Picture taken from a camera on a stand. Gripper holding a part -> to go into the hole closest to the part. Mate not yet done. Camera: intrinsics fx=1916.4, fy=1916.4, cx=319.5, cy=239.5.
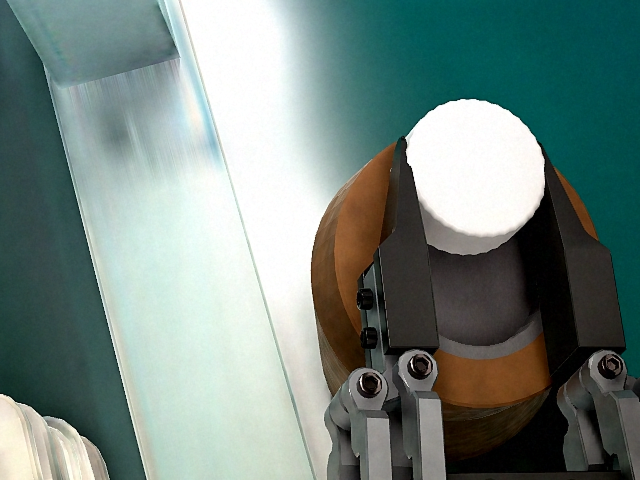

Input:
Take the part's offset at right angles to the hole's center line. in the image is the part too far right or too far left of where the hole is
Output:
too far left
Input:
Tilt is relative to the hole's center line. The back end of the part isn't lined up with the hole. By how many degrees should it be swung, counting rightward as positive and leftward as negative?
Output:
+3°
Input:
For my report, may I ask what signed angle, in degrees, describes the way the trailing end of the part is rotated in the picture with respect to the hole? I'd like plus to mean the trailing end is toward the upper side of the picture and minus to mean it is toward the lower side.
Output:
+3°
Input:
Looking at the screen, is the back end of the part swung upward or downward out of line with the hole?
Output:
upward
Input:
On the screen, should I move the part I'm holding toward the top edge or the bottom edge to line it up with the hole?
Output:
bottom
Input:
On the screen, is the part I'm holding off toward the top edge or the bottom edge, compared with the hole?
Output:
top
